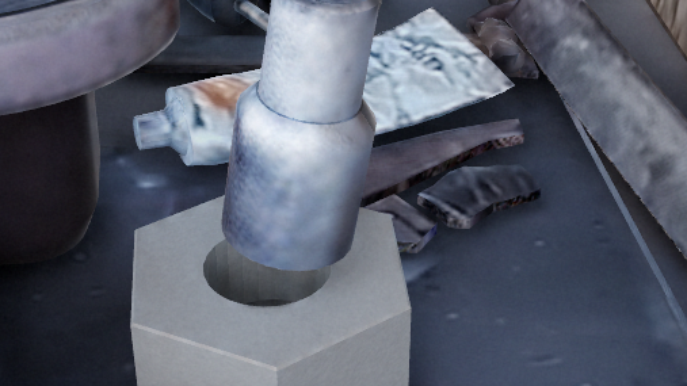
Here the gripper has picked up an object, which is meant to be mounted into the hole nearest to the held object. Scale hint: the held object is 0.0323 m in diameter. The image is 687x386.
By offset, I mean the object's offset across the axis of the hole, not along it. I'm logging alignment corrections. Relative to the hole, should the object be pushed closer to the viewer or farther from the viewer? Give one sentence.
It should be pushed farther from the viewer.

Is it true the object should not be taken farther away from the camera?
No

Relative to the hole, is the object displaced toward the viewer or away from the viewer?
Toward the viewer

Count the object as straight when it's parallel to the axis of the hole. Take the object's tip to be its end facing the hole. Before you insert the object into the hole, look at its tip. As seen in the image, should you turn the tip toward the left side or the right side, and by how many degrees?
The right side, 9 degrees

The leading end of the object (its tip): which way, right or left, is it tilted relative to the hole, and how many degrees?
Left, 9°

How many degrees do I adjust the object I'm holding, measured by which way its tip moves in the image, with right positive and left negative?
9°

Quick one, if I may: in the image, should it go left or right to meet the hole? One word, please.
left

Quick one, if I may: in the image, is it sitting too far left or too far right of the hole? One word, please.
right

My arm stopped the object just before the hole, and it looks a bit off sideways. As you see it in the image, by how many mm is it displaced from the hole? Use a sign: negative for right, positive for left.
-5.1 mm
